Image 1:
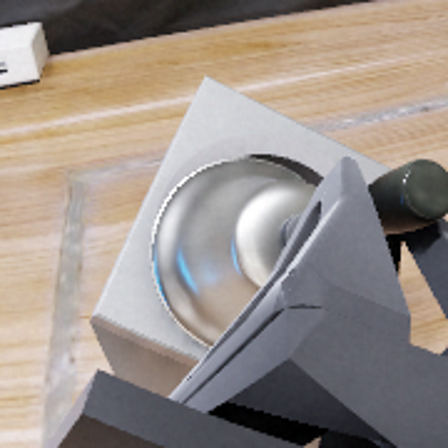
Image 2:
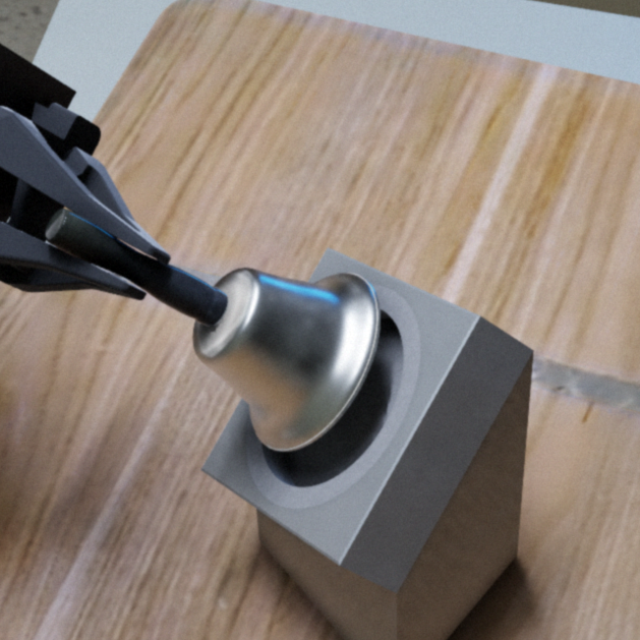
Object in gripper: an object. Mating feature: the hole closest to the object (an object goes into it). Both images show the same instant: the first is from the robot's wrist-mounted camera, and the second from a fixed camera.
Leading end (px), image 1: (250, 256)
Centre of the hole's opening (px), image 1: (272, 246)
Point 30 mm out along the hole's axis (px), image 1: (300, 229)
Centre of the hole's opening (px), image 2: (330, 394)
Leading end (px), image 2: (316, 362)
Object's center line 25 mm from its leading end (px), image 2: (268, 336)
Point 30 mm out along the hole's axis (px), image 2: (276, 364)
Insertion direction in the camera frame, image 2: [0.66, 0.41, 0.63]
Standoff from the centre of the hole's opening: 7 mm
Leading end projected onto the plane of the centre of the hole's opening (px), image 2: (328, 369)
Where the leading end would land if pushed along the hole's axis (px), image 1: (245, 259)

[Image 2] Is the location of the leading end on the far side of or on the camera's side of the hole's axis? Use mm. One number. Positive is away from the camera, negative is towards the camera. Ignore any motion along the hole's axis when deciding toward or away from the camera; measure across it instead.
+10

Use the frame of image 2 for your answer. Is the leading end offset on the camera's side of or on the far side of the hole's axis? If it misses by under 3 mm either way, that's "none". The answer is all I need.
Far side

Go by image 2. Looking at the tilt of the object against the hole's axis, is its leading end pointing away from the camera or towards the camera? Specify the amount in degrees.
4 degrees towards

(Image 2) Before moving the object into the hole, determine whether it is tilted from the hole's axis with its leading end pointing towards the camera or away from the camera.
Towards

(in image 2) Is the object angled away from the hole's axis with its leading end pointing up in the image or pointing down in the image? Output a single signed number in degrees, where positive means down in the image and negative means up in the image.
-2

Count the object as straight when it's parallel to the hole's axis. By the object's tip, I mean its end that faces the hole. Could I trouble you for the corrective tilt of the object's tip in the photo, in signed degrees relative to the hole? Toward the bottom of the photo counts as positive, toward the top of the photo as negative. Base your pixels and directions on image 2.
+2°
